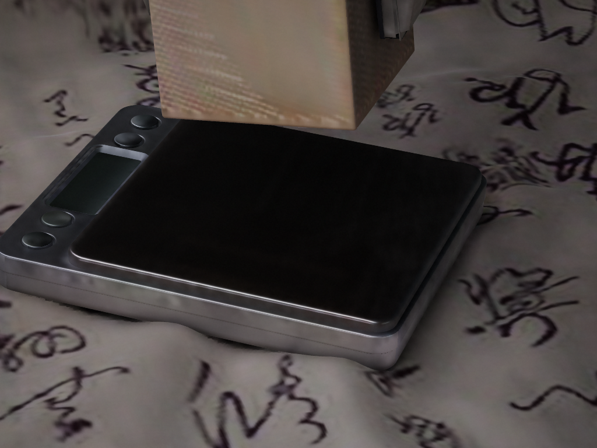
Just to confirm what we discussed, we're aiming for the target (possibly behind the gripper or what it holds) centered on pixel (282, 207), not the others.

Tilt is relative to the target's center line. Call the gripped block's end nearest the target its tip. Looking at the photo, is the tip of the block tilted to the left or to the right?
To the right.
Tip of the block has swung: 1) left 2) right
2
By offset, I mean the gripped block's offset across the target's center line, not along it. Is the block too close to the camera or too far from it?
Too far
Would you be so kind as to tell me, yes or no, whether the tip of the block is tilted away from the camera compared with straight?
No
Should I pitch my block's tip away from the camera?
Yes.
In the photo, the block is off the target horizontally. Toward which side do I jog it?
The left side
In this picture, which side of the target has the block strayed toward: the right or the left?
It has strayed toward the right.
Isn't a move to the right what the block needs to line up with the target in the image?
No
